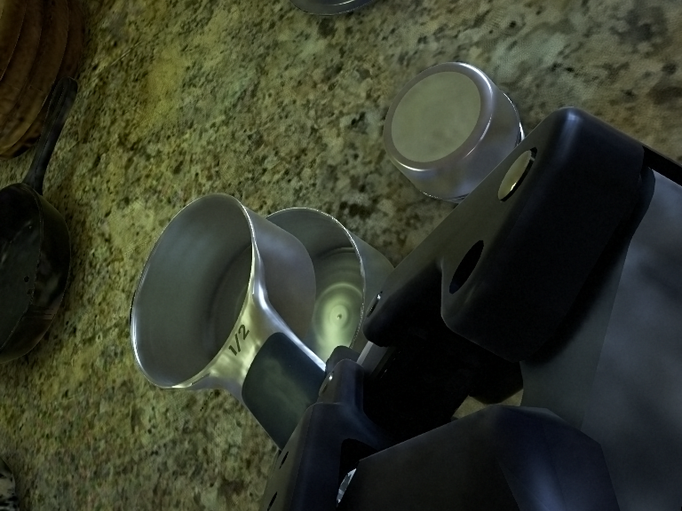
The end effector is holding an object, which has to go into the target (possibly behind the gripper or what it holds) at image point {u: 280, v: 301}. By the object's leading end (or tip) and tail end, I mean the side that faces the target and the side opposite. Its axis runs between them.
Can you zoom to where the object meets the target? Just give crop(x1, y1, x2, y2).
crop(110, 150, 460, 500)
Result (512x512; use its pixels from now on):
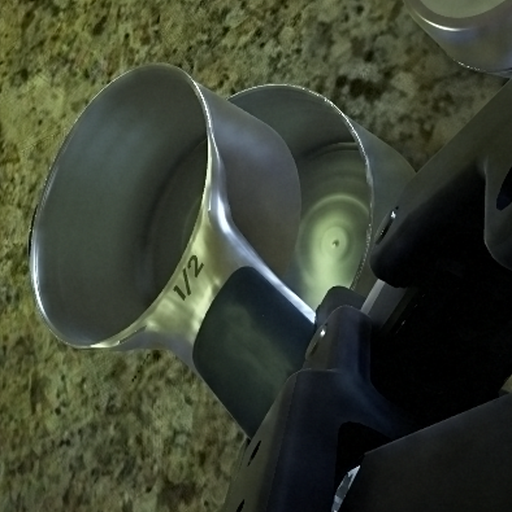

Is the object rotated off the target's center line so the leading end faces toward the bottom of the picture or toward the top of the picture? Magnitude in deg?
3 deg down

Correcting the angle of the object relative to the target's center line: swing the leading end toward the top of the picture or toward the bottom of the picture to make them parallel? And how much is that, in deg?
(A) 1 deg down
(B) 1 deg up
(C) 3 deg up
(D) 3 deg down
C

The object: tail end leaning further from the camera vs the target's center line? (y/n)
Yes

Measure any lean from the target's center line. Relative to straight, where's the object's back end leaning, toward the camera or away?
It's leaning away from the camera.

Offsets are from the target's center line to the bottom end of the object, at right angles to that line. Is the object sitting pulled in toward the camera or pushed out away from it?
Pulled in toward the camera, 4.3 mm.
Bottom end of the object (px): [217, 231]
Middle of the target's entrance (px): [249, 221]
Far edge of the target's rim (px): [157, 199]
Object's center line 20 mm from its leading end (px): [159, 213]
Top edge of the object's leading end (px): [251, 120]
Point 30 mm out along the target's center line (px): [176, 202]
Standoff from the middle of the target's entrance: 16.4 mm
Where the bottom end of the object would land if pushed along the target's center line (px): [255, 240]
